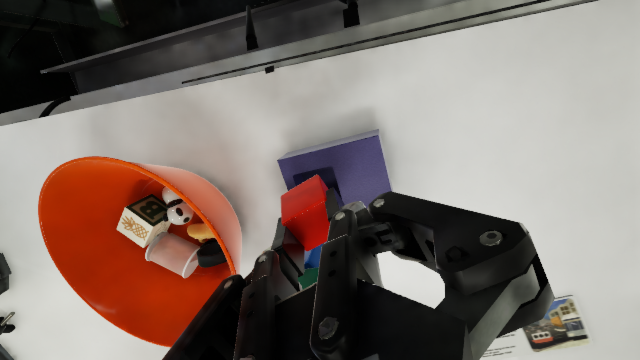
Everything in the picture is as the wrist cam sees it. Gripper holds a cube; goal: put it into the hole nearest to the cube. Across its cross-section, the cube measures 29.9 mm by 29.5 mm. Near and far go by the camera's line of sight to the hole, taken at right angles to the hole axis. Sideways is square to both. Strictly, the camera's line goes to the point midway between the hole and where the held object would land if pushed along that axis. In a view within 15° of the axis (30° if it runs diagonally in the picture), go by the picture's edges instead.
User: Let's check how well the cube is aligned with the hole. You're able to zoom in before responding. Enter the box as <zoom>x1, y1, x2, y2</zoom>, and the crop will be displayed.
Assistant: <zoom>260, 130, 360, 230</zoom>
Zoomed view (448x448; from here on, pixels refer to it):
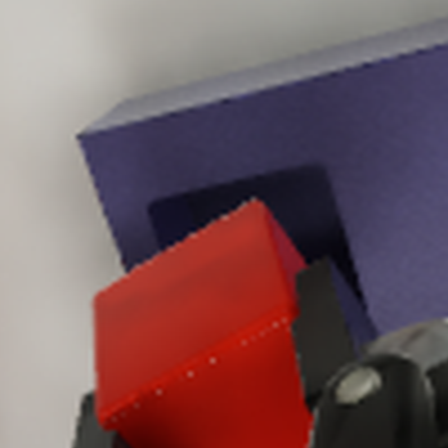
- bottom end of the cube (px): (223, 311)
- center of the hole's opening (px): (259, 268)
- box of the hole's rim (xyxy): [143, 160, 375, 366]
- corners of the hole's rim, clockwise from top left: (143, 201), (323, 160), (375, 335), (200, 366)
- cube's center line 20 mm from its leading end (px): (238, 392)
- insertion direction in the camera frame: [0.22, -0.35, 0.91]
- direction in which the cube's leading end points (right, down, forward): [-0.14, -0.49, 0.86]
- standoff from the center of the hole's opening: 16.9 mm
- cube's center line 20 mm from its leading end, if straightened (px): (185, 373)
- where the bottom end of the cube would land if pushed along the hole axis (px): (249, 269)

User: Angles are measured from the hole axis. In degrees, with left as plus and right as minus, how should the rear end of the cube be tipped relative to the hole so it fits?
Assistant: +22°

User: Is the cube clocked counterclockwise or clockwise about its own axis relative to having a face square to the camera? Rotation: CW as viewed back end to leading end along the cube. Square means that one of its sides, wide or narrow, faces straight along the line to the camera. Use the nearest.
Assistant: counterclockwise

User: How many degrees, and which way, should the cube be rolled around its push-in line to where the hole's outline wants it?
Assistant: 12° clockwise.

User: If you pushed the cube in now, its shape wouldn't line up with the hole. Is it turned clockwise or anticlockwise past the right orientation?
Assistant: It's turned anticlockwise past it.
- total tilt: 22 degrees
